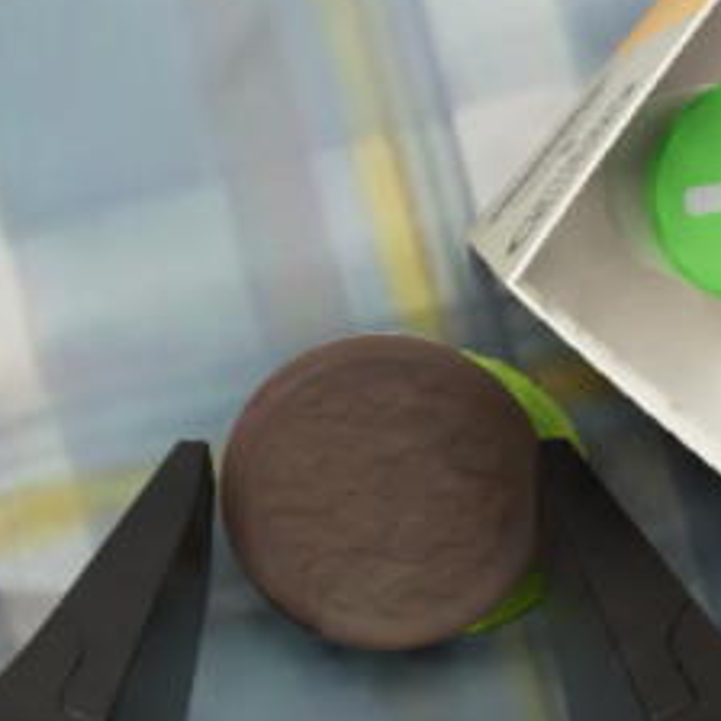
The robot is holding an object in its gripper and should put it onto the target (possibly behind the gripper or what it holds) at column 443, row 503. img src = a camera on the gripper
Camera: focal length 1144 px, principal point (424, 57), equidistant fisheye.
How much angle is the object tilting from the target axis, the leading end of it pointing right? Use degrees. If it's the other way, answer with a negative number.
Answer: -1

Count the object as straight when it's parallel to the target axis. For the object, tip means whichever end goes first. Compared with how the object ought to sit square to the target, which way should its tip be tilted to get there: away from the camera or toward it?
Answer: Toward it

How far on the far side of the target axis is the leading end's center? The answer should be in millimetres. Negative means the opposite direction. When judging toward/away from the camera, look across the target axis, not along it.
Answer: -5

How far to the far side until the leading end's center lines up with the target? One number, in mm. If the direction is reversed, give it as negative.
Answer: 5
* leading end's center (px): (384, 488)
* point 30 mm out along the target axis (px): (457, 579)
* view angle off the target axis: 19 degrees
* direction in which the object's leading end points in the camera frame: [-0.04, 0.20, 0.98]
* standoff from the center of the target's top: 5 mm
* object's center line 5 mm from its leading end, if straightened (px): (384, 499)
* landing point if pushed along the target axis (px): (384, 477)
